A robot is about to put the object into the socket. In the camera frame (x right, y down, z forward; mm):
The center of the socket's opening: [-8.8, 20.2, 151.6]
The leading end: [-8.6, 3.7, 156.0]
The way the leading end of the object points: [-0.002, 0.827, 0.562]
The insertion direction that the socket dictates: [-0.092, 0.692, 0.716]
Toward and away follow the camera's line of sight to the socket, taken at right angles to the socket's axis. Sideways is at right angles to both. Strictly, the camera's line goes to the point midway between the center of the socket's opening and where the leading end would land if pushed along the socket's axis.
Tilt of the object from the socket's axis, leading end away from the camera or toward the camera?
Toward
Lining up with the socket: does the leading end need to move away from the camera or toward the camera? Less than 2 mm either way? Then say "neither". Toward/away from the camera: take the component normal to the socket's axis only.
Toward
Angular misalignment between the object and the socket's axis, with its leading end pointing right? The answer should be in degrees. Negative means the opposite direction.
5
